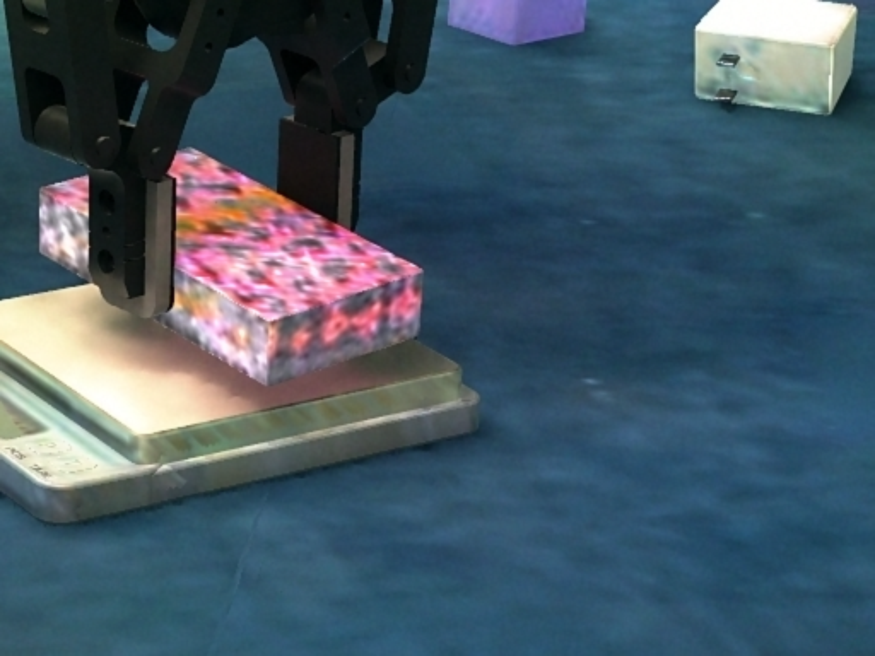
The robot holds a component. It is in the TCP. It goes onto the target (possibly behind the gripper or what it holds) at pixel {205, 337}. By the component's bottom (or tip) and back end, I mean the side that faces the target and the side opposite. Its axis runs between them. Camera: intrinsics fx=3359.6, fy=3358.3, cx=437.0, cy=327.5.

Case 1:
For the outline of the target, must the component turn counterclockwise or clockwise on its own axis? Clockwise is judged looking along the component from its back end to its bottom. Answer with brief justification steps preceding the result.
Across its bottom, its midline runs from [107, 229] to [346, 362]
Matched to the target, that would run from [136, 223] to [317, 369]
So it's rolled about 12° counterclockwise
=> Clockwise
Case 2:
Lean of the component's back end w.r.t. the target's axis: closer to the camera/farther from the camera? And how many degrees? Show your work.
Bottom at [223, 293]
10 mm back along its center line: [227, 259]
If it were straight, that would be at [224, 258]
The difference has a component of 1.0 px closer to the camera
At about 1.3 px/mm, that's 1.0 / 1.3 = 0.8 mm
Its back end leans asin(0.8 / 10) = 5° that way, so its bottom points farther from the camera
=> 5° closer
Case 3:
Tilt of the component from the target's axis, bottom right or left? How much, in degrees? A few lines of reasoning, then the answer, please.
Bottom at [223, 293]
10 mm back along its center line: [227, 259]
If it were straight, that would be at [224, 258]
The difference has a component of 3.2 px right
At about 3.81 px/mm, that's 3.2 / 3.81 = 0.8 mm
Its back end leans asin(0.8 / 10) = 5° that way, so its bottom points left
=> 5° left
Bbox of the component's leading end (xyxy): [28, 208, 422, 388]
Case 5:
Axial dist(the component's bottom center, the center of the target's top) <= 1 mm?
No
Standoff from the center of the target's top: 13.1 mm
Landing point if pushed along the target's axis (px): [222, 339]
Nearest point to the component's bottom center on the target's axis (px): [206, 291]
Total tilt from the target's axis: 7°
